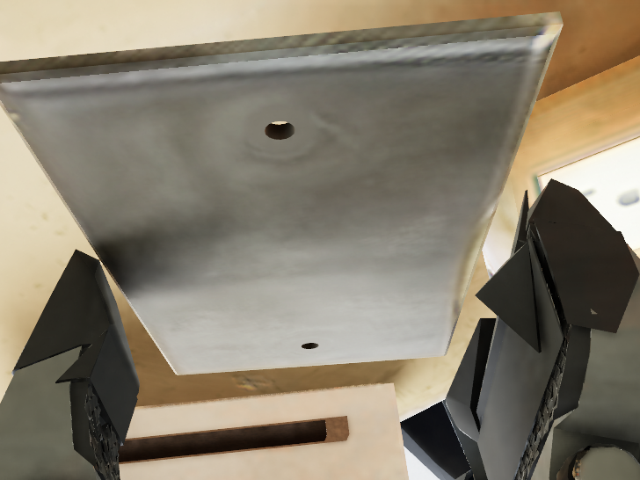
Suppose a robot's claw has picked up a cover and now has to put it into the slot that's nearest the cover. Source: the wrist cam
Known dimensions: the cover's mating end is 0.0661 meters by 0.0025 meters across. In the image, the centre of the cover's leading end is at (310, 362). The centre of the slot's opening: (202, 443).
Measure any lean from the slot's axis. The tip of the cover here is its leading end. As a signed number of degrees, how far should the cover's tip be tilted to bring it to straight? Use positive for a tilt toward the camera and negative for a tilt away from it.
+7°
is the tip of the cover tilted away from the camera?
yes
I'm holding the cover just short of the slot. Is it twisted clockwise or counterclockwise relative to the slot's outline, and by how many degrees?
Clockwise, 2 degrees.
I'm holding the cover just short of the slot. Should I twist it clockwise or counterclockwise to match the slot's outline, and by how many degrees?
Counterclockwise, 2 degrees.
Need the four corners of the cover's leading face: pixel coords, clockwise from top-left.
(175, 366), (444, 347), (446, 357), (175, 376)
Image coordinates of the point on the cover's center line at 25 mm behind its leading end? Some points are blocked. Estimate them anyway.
(306, 323)
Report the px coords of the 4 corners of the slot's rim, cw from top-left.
(79, 445), (325, 419), (327, 440), (77, 466)
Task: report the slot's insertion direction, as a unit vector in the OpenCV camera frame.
[0.05, 0.56, 0.83]
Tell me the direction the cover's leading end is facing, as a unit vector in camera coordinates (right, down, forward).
[0.03, 0.45, 0.89]
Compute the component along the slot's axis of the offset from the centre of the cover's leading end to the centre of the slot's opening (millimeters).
37
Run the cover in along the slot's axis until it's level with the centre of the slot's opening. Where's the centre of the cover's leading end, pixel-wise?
(317, 419)
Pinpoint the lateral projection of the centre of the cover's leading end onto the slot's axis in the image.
(176, 388)
